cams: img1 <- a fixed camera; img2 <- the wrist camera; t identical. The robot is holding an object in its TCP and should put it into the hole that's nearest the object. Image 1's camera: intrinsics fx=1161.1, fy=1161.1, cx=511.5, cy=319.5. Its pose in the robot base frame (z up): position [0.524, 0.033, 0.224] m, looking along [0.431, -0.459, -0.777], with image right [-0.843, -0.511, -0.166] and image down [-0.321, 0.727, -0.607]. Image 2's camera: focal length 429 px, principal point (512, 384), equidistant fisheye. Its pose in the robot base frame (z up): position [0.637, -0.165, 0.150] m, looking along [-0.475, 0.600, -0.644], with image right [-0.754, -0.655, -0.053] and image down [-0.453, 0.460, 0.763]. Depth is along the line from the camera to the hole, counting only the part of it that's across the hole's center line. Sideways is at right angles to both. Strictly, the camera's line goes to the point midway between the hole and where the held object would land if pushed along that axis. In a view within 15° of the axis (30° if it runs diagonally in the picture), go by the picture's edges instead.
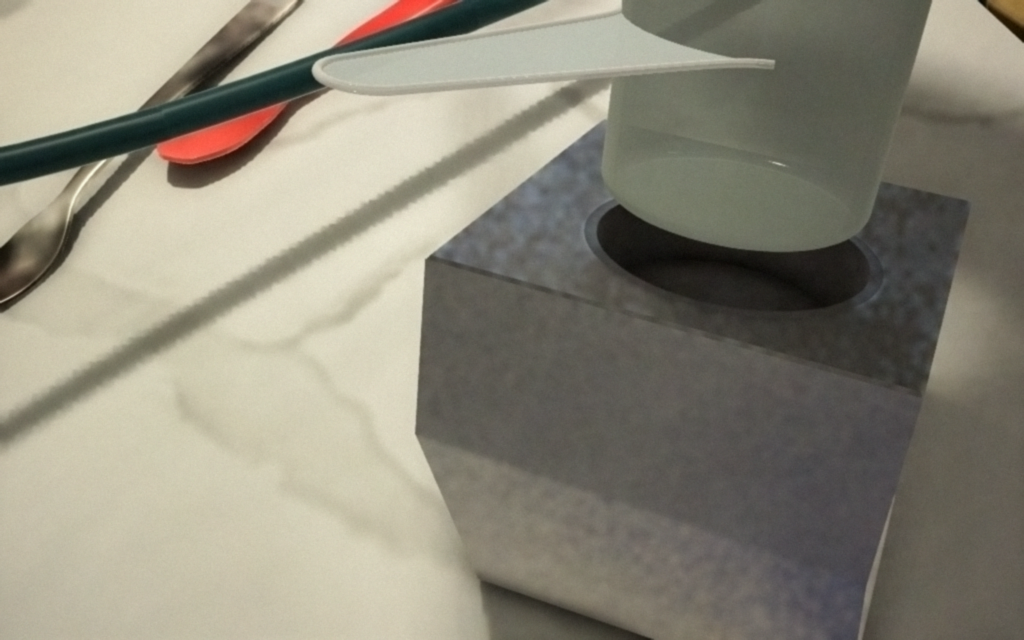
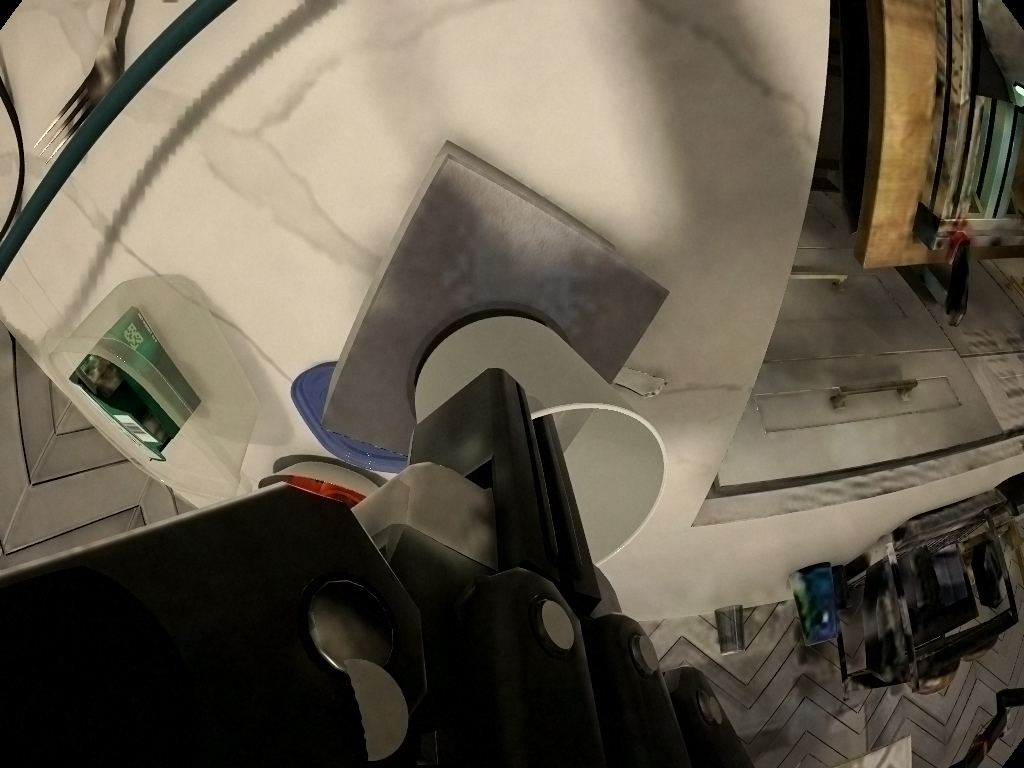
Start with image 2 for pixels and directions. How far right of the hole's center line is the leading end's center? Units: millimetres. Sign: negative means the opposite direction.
-0.1

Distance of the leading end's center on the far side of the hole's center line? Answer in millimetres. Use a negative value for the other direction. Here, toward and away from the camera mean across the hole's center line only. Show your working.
Image 2: leading end at (497, 392), hole at (494, 385)
Image 1: leading end at (731, 200), hole at (731, 246)
Let g be the gap along the axis, d the offset away from image 2's camera, and s the offset to the right in image 2
s ≈ -0.1 mm
In image 2 it looks 2.0 mm out along the axis: 0.52 g + 0.86 d = 2.0
In image 1 it looks 7.6 mm out along the axis: 0.92 g - 0.3 d + 0.26 s = 7.6
Solving: g = 7.6 mm, d = -2.2 mm
So: -2.2

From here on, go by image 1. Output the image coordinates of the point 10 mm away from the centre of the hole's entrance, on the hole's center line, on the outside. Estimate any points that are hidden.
(742, 192)

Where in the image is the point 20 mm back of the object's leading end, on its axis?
(754, 85)

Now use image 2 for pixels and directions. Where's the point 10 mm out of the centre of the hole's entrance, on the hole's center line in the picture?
(502, 402)

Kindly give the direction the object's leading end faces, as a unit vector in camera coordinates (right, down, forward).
[-0.26, -0.46, 0.85]

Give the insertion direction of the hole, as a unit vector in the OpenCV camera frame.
[-0.25, -0.47, 0.85]

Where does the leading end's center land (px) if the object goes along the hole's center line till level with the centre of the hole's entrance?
(491, 379)

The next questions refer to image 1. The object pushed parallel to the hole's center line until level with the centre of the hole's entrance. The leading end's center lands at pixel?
(723, 240)
